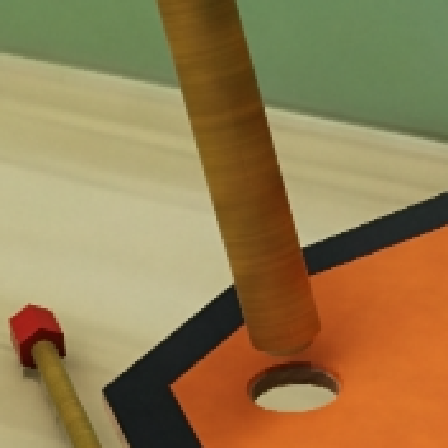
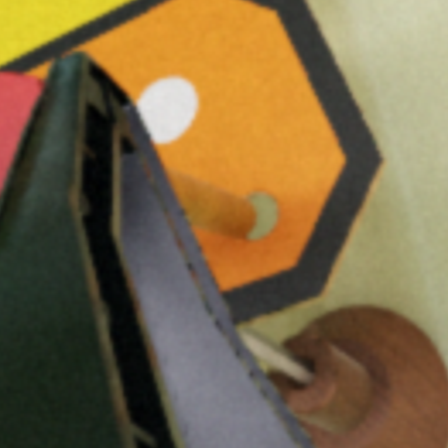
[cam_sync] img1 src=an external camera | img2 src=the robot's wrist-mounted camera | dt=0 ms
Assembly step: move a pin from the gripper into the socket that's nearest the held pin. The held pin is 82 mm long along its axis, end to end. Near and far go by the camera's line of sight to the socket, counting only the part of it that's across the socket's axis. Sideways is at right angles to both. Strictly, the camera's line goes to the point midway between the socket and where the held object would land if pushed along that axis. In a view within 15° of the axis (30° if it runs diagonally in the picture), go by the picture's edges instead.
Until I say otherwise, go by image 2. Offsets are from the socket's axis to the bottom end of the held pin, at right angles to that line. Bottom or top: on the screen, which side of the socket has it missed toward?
bottom
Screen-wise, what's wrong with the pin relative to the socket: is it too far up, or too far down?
It's too far down on the screen.
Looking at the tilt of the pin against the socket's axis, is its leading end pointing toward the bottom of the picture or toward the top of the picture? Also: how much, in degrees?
6.8° up
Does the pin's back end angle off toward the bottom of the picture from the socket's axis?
Yes
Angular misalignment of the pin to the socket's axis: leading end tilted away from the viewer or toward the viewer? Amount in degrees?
9.8° away
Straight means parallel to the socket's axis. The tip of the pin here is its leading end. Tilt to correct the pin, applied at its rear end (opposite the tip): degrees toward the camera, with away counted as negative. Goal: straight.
-9.8°
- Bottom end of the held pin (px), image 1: [289, 346]
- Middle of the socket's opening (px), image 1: [294, 386]
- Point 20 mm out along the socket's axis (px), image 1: [283, 223]
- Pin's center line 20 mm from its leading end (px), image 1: [244, 179]
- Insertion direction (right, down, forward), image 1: [0.06, 0.90, 0.44]
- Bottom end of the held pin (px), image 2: [239, 218]
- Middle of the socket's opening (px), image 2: [254, 215]
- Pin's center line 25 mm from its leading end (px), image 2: [186, 200]
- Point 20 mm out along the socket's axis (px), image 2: [210, 179]
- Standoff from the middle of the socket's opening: 3.8 mm
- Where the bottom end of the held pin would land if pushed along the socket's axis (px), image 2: [247, 225]
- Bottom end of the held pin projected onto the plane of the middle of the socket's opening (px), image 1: [291, 376]
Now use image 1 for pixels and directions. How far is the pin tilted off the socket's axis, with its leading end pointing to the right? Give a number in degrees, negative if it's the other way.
10.2
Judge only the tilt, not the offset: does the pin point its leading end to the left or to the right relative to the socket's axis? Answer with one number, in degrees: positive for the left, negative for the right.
-10.2
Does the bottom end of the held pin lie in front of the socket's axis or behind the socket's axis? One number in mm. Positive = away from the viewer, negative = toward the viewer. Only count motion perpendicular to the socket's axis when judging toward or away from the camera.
2.3
